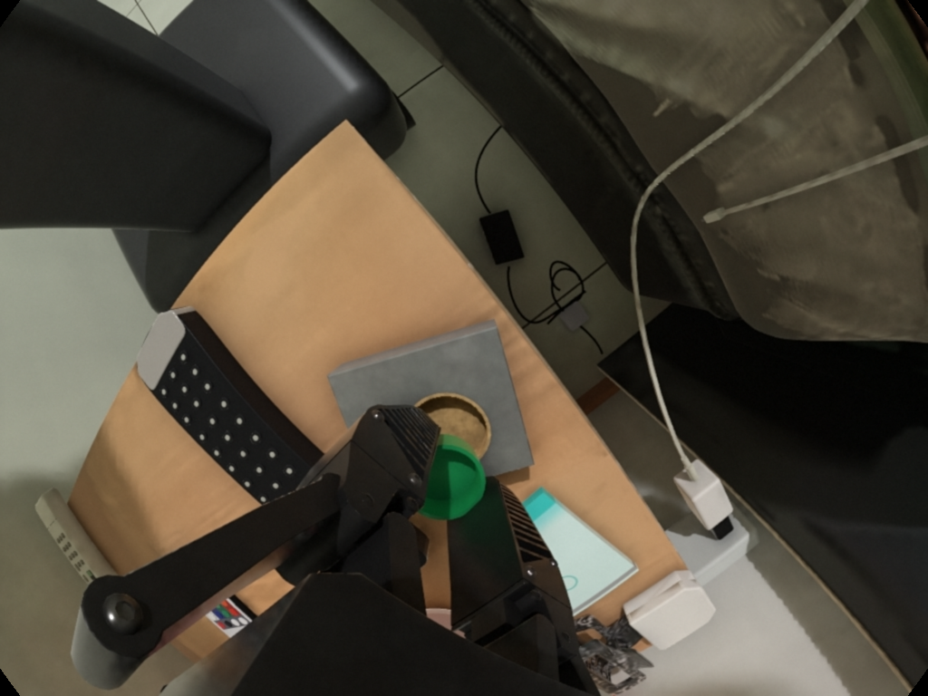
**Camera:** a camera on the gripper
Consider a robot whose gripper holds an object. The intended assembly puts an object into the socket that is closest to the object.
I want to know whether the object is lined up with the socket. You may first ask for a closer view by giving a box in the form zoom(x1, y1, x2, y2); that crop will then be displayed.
zoom(350, 360, 560, 570)
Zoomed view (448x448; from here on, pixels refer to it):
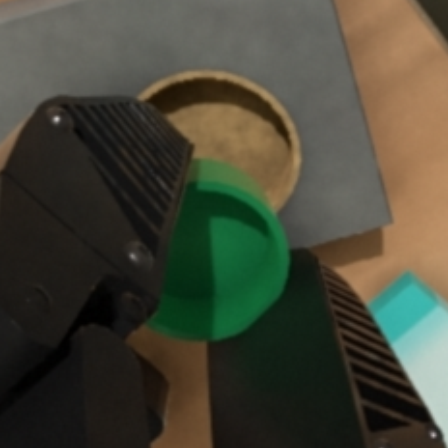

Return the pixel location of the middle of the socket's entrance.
(207, 158)

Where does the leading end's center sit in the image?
(195, 232)

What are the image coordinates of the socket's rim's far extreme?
(195, 231)

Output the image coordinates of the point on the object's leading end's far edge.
(185, 304)

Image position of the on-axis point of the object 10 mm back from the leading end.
(198, 253)

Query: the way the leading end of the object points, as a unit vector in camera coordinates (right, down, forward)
[-0.11, -0.07, 0.99]

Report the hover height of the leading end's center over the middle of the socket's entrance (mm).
7.5

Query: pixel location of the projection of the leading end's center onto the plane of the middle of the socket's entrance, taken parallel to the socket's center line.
(198, 213)

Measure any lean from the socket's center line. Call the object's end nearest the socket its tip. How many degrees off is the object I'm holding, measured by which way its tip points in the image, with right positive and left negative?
-6.5°

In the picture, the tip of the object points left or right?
left

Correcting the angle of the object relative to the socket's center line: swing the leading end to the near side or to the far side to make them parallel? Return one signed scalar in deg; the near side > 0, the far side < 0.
9.5

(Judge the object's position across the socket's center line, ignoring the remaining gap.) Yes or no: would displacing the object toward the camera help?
Yes

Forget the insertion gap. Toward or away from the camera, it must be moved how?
Toward the camera

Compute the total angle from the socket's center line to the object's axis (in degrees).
11.5
